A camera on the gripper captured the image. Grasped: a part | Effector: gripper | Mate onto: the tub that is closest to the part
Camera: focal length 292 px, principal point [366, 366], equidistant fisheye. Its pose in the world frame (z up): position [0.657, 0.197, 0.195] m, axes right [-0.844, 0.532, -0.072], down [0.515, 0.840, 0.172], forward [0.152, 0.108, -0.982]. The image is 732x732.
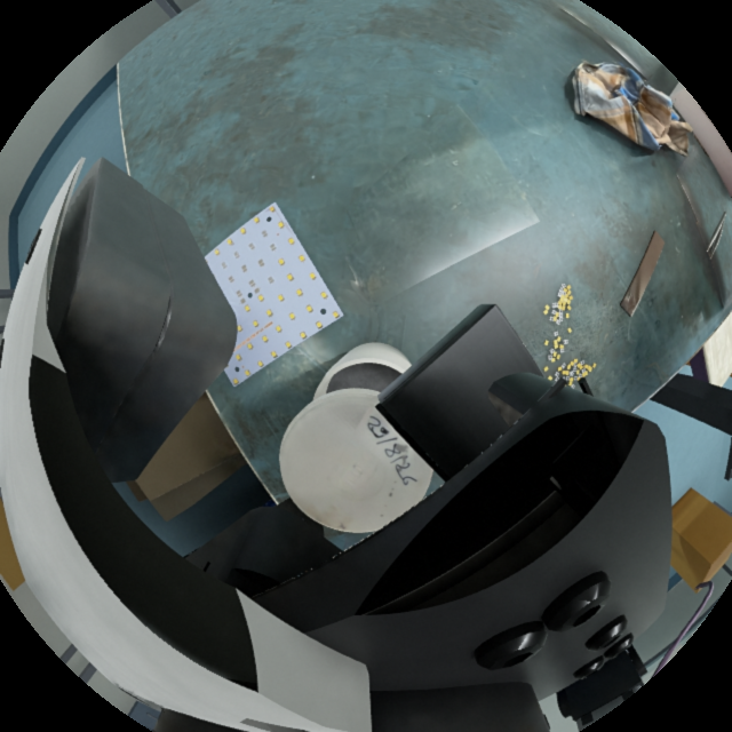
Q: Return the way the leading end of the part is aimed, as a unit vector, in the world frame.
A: [0.06, 0.02, -1.00]
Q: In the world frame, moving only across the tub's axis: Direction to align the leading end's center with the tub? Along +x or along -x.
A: -x
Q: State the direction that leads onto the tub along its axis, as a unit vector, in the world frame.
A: [0.00, 0.00, -1.00]
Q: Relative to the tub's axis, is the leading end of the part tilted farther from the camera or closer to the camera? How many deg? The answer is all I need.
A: 3° farther
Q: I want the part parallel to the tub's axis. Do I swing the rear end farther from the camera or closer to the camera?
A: farther
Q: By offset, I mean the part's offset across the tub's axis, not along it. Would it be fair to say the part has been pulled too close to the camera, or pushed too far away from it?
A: pushed
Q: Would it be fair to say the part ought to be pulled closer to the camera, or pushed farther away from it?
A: pulled
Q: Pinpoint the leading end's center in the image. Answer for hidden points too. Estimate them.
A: [356, 457]
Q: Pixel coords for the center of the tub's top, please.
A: [369, 416]
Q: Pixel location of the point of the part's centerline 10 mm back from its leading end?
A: [355, 468]
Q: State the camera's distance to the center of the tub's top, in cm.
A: 13.3 cm
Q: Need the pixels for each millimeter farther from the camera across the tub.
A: 2.1
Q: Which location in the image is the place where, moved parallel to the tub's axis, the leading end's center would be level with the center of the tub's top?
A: [359, 446]
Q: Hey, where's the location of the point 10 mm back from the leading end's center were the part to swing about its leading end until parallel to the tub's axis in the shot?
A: [354, 469]
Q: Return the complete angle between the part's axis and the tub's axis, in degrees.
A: 4
